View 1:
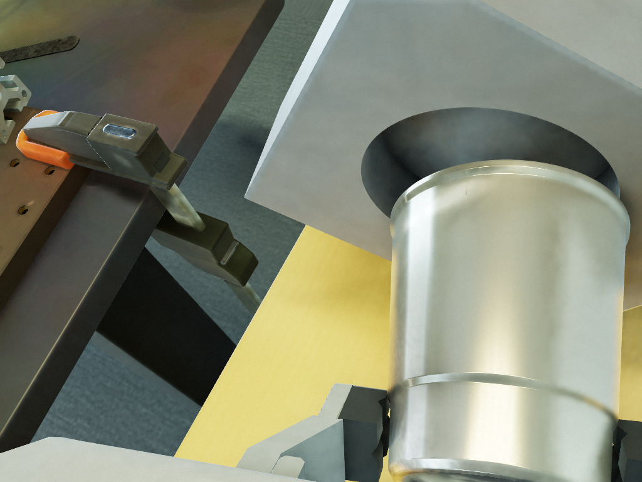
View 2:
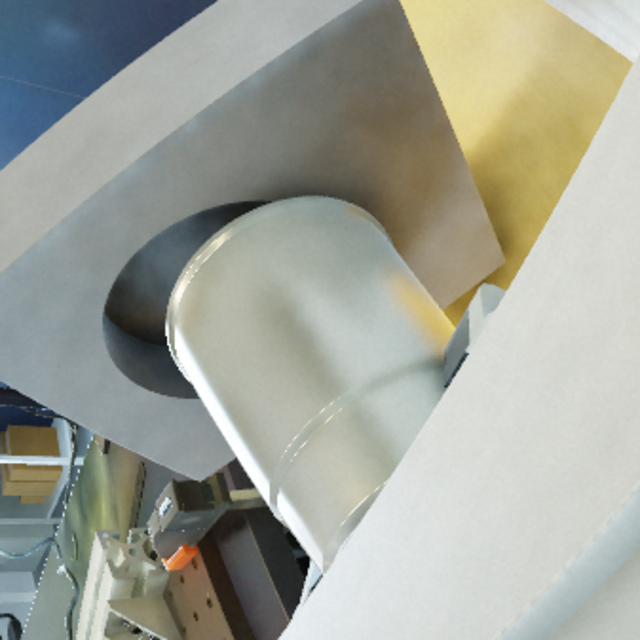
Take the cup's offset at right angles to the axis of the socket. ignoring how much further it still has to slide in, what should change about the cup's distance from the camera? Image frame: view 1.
make it closer

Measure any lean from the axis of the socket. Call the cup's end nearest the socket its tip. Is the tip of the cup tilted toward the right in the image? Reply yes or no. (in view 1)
no

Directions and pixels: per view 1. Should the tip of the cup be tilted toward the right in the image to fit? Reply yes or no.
yes

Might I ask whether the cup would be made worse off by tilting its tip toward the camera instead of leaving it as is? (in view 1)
No

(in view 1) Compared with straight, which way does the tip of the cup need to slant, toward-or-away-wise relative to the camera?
Toward the camera

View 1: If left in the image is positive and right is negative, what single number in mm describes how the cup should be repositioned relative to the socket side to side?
+7 mm

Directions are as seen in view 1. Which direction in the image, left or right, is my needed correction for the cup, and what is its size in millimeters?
Left, 7 mm
